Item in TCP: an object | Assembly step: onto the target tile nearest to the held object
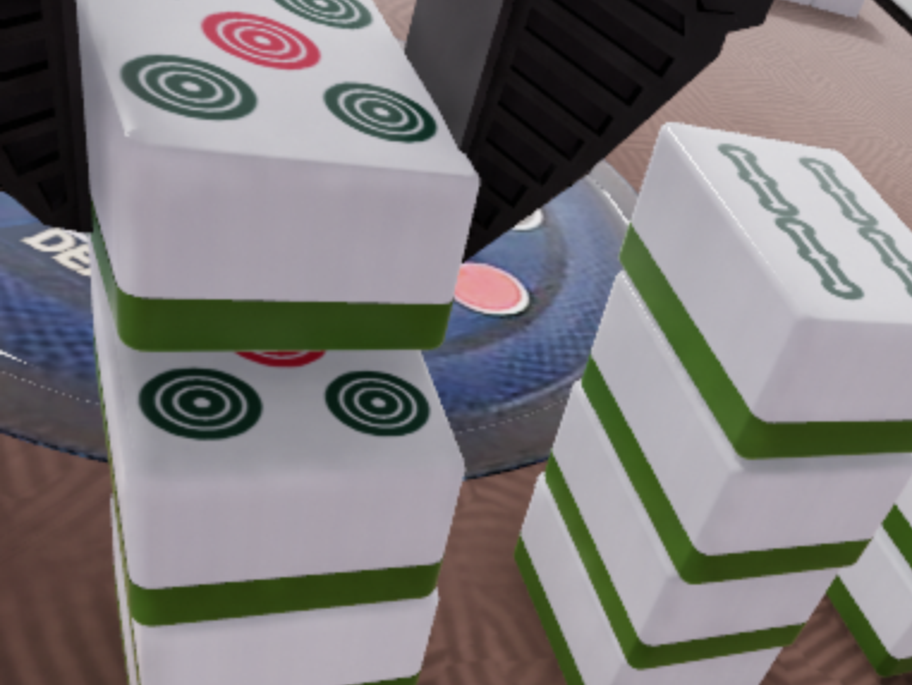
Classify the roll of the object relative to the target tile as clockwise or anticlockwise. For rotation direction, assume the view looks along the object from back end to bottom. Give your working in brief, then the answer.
Across its bottom, its midline runs from (83, 221) to (388, 239)
Matched to the target tile, that would run from (81, 215) to (391, 244)
So it's rolled about 4° anticlockwise
Answer: Anticlockwise

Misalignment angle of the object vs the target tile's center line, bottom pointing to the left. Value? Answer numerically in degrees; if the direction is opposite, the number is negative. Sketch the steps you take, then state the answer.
Bottom at (248, 230)
20 mm back along its center line: (258, 82)
If it were straight, that would be at (256, 81)
The difference has a component of 2.6 px to the right
At about 9.86 px/mm, that's 2.6 / 9.86 = 0.3 mm
Its back end leans asin(0.3 / 20) = 1° that way, so its bottom points to the left
Answer: +1

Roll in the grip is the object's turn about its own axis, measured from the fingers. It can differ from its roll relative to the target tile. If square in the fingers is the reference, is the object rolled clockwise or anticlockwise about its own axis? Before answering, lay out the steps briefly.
Across its bottom, its midline runs from (83, 221) to (388, 239)
Square in the fingers, that would run from (81, 213) to (391, 246)
So it's rolled about 5° anticlockwise
Answer: Anticlockwise

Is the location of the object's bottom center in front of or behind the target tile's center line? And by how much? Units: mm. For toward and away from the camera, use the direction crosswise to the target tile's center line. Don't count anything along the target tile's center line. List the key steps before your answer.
Bottom at (248, 230), target tile at (274, 335)
Gap along the axis ≈ 4.1 mm
Pushed straight on, it lands at (247, 257)
Its miss has a component of 72.3 px away from the viewer
Scale that way ≈ 4.61 px/mm
Offset = 72.3 / 4.61 = 15.7 mm
Answer: Behind, 15.7 mm

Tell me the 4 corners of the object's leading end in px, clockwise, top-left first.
(51, 108), (338, 140), (447, 355), (121, 358)

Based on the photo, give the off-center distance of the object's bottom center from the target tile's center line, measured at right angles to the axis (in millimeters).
16.1 mm
